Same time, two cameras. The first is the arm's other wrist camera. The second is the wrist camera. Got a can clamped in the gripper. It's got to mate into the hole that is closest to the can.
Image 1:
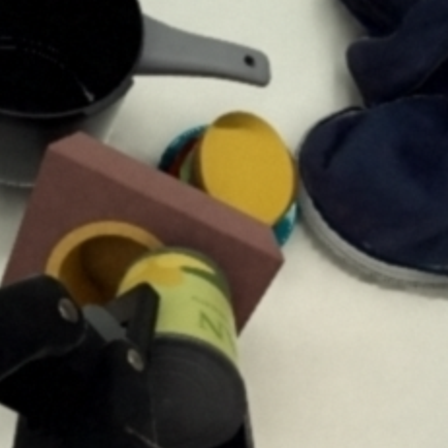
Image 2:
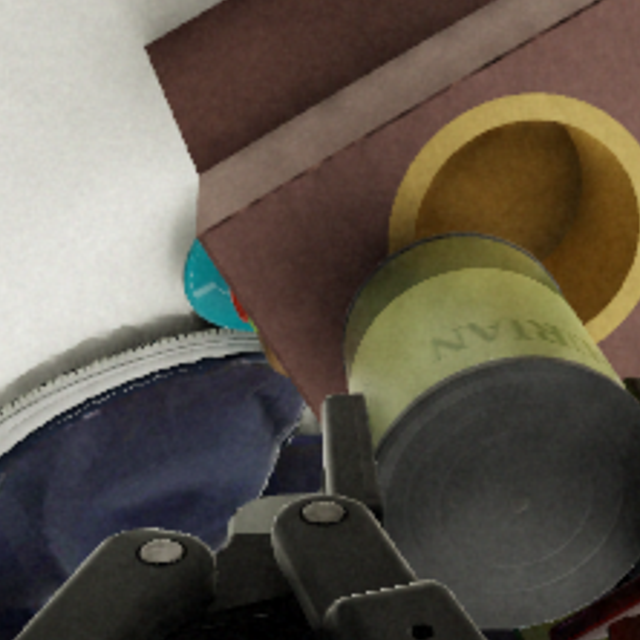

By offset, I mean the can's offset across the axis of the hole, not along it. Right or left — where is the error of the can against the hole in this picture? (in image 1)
Right

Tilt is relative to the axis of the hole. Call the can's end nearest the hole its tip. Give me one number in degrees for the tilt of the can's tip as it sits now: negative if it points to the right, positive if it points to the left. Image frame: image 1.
+2.6°

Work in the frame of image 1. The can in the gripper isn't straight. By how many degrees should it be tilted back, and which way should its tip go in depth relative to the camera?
2.3°, tip away from the camera

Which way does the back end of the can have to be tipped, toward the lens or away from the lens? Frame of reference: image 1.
Toward the lens

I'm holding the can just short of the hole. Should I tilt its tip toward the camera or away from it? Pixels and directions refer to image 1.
Away from the camera.
